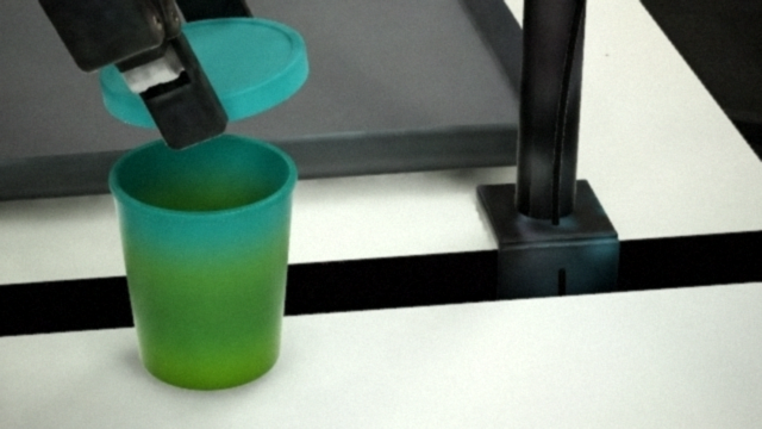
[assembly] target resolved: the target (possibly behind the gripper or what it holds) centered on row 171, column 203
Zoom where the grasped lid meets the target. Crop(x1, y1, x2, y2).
crop(30, 0, 410, 380)
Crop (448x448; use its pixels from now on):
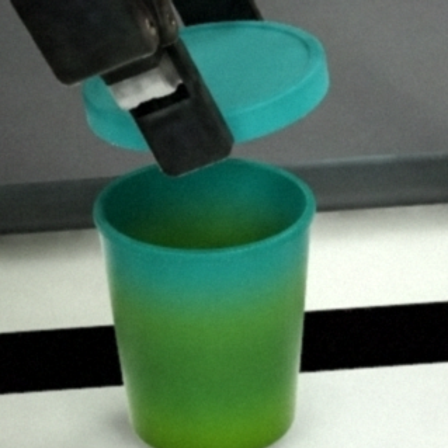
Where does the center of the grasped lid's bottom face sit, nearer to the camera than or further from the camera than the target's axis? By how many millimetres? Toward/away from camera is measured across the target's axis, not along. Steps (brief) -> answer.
Lower end at [208, 98], target at [204, 202]
Gap along the axis ≈ 32.2 mm
Pushed straight on, it lands at [212, 196]
Its miss has a component of 6.0 px further from the camera
Scale that way ≈ 1.45 px/mm
Offset = 6.0 / 1.45 = 4.1 mm
So: further, 4.1 mm
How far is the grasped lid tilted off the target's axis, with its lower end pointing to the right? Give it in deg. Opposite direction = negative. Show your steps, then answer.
Lower end at [208, 98]
10 mm back along its center line: [202, 67]
If it were straight, that would be at [207, 67]
The difference has a component of 4.5 px to the left
At about 3.41 px/mm, that's 4.5 / 3.41 = 1.3 mm
Its upper end leans asin(1.3 / 10) = 7° that way, so its lower end points to the right
So: 7
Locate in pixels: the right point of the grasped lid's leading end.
[329, 80]
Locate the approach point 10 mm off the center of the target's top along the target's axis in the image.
[203, 172]
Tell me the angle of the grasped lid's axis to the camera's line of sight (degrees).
67°
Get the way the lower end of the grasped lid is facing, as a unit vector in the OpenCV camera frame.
[0.12, 0.88, 0.46]
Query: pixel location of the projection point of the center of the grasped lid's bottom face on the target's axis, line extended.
[200, 104]
